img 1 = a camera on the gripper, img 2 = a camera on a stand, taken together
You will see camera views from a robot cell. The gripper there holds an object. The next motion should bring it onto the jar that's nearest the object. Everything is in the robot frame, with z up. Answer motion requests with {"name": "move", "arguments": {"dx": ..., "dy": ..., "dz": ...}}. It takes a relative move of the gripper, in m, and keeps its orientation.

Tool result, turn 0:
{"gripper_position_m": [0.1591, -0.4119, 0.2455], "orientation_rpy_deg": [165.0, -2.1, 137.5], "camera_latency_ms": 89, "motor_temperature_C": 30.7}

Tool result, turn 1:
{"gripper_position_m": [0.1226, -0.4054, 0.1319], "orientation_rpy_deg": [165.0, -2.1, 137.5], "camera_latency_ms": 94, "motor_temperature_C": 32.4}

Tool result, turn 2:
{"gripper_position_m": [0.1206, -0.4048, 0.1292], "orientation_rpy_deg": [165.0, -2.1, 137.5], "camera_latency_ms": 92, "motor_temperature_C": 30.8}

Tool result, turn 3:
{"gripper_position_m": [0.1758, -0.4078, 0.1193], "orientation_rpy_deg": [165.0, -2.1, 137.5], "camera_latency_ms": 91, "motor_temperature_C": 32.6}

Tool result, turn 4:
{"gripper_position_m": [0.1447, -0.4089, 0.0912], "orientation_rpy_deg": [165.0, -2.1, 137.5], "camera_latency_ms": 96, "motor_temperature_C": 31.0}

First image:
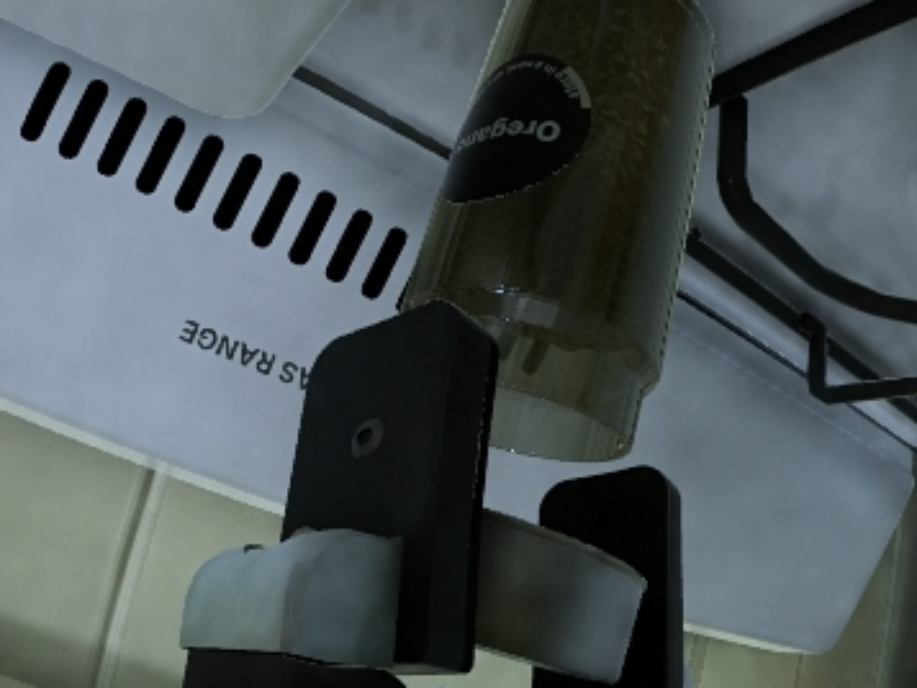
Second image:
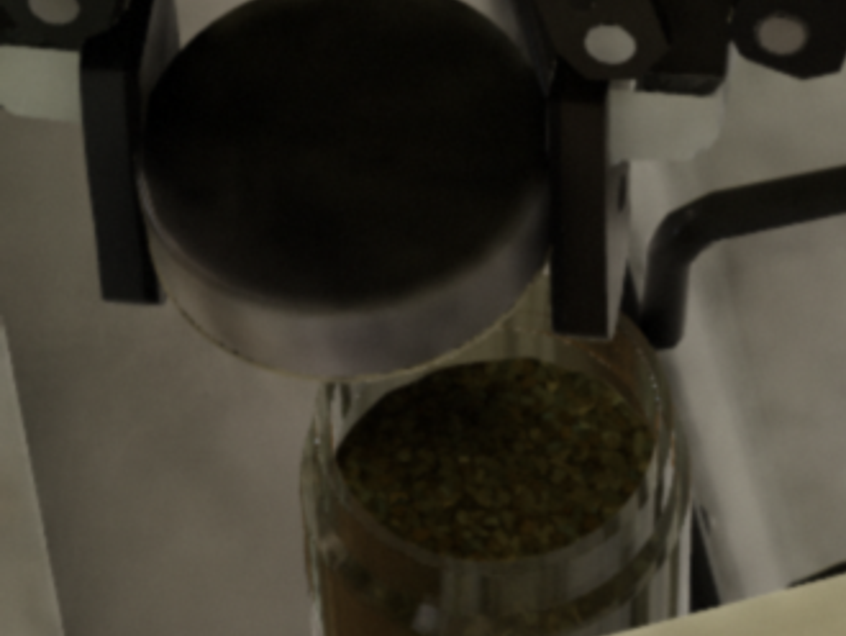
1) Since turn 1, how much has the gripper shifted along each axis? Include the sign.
[0.0221, -0.0035, -0.0407]
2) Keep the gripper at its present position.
{"name": "move", "arguments": {"dx": 0.0000, "dy": 0.0000, "dz": 0.0000}}
